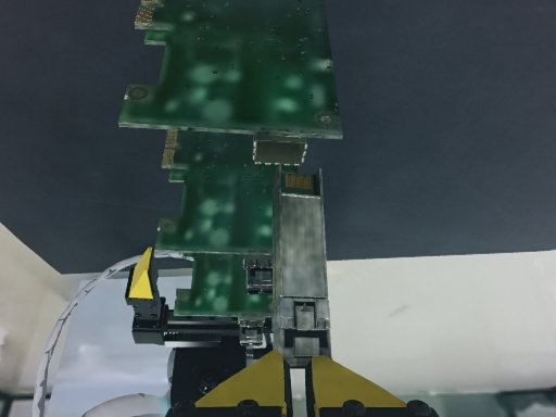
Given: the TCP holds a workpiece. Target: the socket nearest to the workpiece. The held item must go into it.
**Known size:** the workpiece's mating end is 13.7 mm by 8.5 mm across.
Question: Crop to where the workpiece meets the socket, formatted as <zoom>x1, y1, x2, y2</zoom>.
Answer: <zoom>150, 70, 440, 360</zoom>
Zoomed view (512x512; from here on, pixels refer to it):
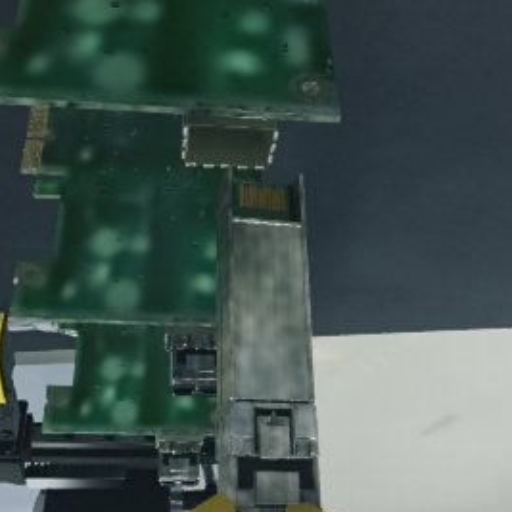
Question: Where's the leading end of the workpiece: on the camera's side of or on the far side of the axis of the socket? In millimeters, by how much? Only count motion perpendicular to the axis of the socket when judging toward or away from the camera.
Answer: far side, 7.0 mm
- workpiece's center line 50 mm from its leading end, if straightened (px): (274, 462)
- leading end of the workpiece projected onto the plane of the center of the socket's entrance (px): (258, 171)
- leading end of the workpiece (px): (259, 177)
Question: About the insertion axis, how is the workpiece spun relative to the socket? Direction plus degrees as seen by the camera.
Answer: CW 8°
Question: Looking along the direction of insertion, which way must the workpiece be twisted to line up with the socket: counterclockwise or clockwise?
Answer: counterclockwise
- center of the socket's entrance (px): (229, 146)
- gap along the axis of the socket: 1.3 mm
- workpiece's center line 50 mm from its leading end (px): (267, 476)
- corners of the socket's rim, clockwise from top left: (188, 124), (275, 129), (266, 167), (185, 163)
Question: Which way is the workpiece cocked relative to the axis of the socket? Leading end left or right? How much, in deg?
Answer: right, 1°
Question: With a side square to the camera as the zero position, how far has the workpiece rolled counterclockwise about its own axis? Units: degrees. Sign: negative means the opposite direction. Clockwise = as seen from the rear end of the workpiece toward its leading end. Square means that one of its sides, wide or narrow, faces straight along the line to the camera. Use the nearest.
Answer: -17
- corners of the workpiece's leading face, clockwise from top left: (226, 162), (304, 170), (289, 191), (215, 184)
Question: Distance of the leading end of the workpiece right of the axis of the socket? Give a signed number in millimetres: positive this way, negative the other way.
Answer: 4.9
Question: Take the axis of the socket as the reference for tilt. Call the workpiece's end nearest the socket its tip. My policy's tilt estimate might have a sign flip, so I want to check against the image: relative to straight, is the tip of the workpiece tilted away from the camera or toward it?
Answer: The tip is tilted toward the camera.
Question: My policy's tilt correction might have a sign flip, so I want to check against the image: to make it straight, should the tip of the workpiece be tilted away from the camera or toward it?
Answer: The tip should be tilted away from the camera.
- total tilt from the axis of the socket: 11°
